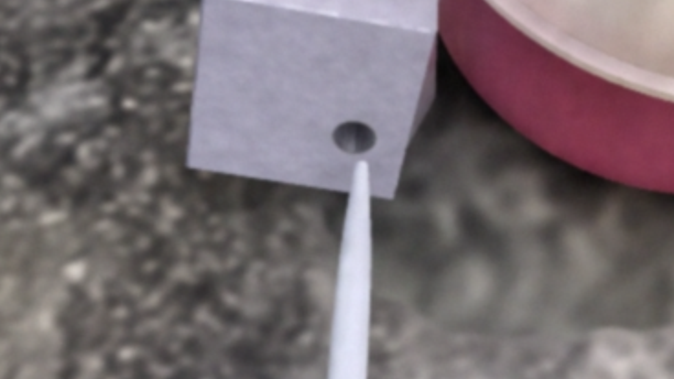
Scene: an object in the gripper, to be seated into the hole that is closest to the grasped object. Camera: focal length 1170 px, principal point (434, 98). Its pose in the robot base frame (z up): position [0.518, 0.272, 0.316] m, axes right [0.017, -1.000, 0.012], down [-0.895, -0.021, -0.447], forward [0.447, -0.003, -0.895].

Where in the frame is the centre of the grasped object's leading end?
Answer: (361, 165)

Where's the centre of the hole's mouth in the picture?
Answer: (354, 137)

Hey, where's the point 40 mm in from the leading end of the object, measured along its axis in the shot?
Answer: (348, 348)

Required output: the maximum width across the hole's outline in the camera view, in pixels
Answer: 42 px

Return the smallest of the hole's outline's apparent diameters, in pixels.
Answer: 30 px

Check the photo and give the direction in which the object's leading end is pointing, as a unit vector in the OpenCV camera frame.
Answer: [0.00, -0.68, 0.73]

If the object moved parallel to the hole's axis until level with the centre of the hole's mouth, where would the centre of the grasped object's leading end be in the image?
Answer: (365, 127)

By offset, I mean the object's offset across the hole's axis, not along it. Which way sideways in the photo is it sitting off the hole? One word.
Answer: right

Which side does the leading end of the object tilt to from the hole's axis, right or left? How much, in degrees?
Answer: left, 1°

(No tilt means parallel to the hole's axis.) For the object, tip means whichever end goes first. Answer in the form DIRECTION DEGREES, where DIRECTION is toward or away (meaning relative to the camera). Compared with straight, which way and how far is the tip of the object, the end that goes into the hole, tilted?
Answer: toward 2

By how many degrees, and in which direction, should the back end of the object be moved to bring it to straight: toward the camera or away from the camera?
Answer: 2°, toward the camera

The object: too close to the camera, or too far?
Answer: Too close

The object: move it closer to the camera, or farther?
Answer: Farther

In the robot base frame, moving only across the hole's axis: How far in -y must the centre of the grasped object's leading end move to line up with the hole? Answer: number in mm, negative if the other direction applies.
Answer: -2.1

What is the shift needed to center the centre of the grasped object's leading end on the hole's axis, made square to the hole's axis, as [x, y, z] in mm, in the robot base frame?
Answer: [-1.0, 2.1, -2.4]

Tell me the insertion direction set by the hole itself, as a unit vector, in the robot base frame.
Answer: [0.92, -0.01, -0.39]
